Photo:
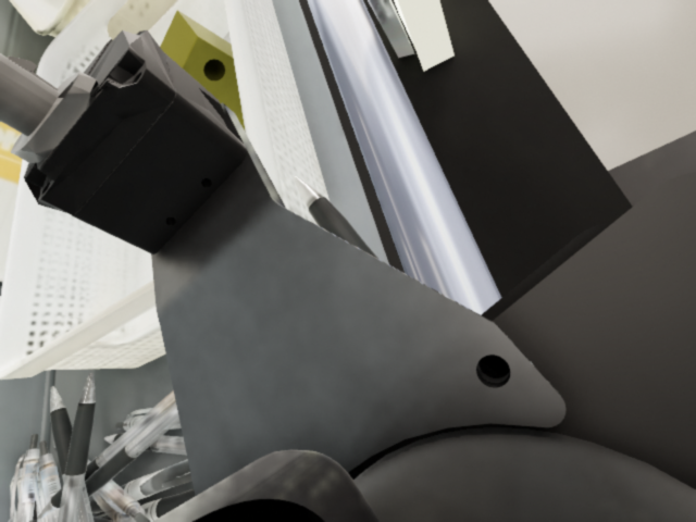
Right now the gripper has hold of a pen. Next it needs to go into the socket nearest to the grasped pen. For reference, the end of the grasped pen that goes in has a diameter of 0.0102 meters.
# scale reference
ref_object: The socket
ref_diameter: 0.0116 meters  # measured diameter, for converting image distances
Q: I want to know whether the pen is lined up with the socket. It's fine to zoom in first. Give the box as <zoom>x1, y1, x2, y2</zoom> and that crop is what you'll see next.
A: <zoom>120, 0, 400, 280</zoom>
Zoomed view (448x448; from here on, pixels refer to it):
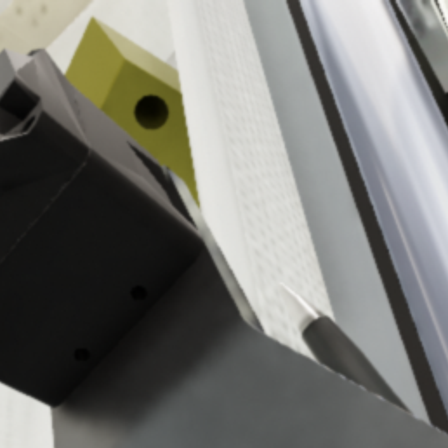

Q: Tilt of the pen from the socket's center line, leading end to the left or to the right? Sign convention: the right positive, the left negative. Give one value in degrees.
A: -7

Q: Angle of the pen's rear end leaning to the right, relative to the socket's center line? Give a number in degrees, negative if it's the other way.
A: 7

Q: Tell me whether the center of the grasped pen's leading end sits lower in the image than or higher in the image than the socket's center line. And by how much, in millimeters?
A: 2.6 mm higher

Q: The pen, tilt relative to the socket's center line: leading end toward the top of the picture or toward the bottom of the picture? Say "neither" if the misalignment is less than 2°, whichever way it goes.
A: Up
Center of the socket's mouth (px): (151, 112)
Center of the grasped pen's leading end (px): (280, 284)
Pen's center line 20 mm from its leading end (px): (325, 340)
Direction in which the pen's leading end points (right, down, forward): [-0.59, -0.74, 0.32]
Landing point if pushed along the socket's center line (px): (147, 105)
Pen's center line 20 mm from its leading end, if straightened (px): (316, 333)
